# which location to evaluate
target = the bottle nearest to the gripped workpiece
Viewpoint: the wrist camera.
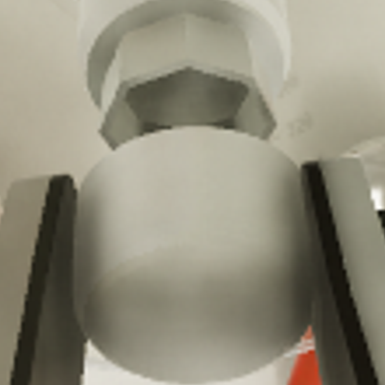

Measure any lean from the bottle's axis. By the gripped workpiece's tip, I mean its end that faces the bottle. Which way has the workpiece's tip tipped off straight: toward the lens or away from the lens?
Away from the lens, by 4°.

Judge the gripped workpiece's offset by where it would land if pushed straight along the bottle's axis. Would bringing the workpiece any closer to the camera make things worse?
No
